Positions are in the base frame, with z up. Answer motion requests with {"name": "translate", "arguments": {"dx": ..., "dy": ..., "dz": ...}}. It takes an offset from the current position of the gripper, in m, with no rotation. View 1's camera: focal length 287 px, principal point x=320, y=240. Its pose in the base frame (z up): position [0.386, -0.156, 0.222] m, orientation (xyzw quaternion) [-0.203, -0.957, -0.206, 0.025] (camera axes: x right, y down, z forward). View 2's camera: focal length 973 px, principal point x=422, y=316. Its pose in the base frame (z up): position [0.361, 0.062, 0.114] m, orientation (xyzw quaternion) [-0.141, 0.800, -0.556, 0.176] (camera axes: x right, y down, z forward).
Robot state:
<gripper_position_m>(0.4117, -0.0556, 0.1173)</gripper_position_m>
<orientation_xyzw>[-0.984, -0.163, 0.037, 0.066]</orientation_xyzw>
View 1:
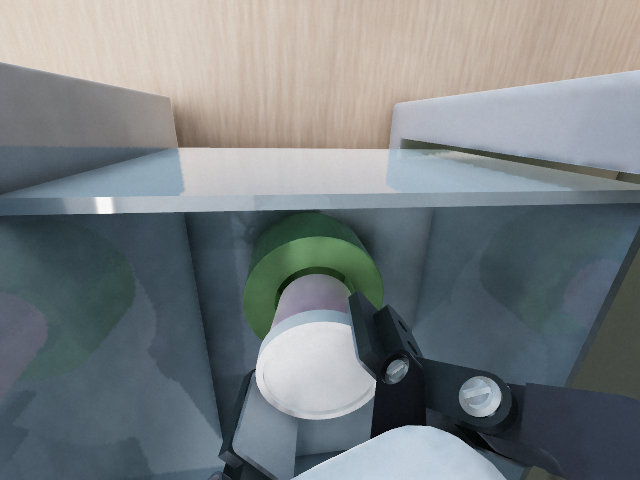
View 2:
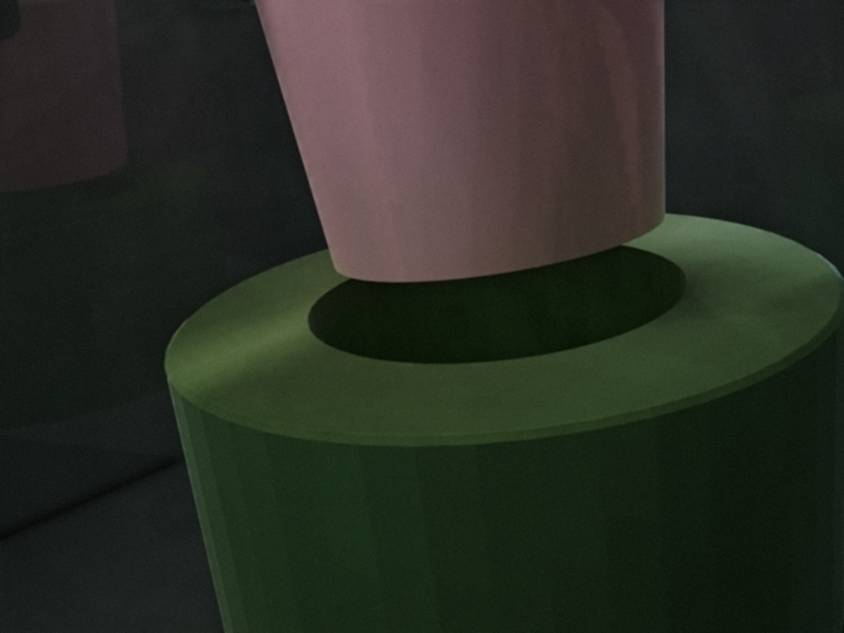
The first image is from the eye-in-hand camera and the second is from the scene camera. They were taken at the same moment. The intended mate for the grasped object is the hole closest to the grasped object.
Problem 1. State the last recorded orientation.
[-0.984, -0.163, 0.037, 0.066]
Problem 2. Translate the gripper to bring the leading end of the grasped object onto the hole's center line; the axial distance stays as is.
{"name": "translate", "arguments": {"dx": 0.0004, "dy": 0.0021, "dz": 0.0000}}
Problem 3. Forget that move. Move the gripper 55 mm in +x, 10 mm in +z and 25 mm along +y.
{"name": "translate", "arguments": {"dx": 0.0550, "dy": 0.0250, "dz": 0.0100}}
